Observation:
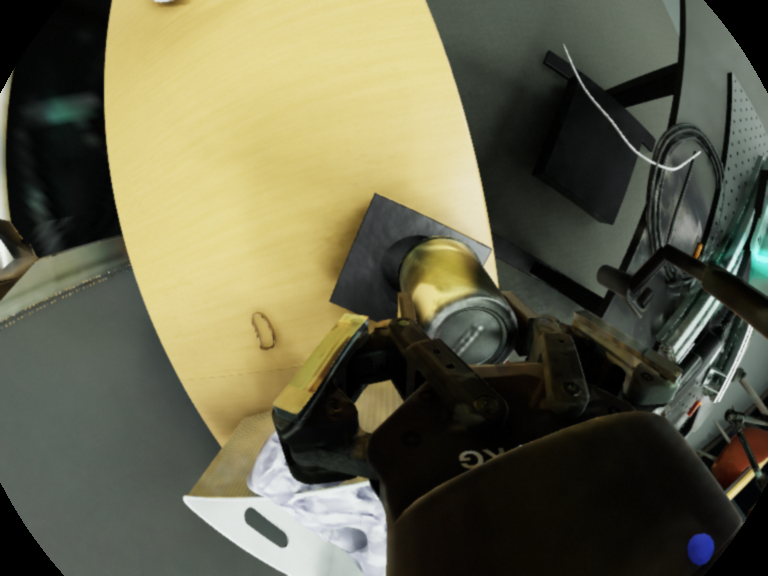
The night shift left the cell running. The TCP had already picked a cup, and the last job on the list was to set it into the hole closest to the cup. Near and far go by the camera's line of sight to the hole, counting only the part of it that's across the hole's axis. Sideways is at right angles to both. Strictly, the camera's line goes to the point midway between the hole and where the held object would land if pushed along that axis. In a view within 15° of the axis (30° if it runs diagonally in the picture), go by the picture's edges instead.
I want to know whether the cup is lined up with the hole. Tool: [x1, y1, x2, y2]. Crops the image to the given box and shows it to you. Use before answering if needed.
[350, 190, 530, 370]
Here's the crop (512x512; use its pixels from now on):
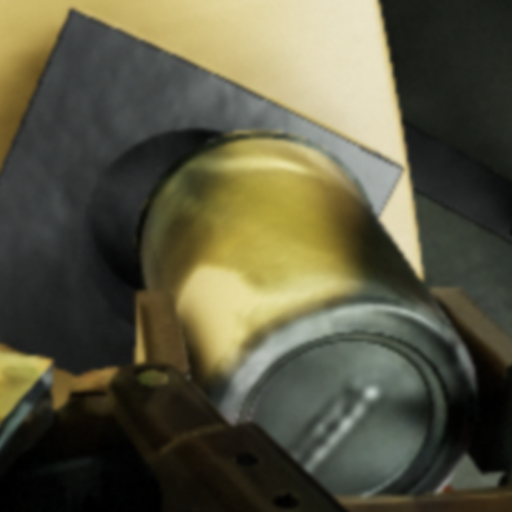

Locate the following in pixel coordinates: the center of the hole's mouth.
(196, 240)

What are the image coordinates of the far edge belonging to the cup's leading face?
(293, 355)

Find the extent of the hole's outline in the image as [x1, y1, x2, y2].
[82, 129, 308, 344]

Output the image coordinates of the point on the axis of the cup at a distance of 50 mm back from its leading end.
(296, 327)

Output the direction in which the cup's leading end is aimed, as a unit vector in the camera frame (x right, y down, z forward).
[0.02, -0.35, 0.94]

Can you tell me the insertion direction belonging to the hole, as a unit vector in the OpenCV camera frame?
[0.05, -0.30, 0.95]

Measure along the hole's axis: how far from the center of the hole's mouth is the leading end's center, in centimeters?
Hard to tell at this size: about 1.30 to 3.90 cm. A closer look would settle it.

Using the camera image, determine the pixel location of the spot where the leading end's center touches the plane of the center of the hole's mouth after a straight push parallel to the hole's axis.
(247, 229)

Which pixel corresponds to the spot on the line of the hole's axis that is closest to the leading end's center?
(201, 262)

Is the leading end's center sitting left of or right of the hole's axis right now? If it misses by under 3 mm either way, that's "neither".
Right

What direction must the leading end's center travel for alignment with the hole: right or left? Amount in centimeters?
Left, 1.52 cm

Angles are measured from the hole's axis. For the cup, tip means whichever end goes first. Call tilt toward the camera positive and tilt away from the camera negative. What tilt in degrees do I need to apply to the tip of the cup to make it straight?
-3.4°

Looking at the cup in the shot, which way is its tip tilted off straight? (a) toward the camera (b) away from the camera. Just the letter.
a
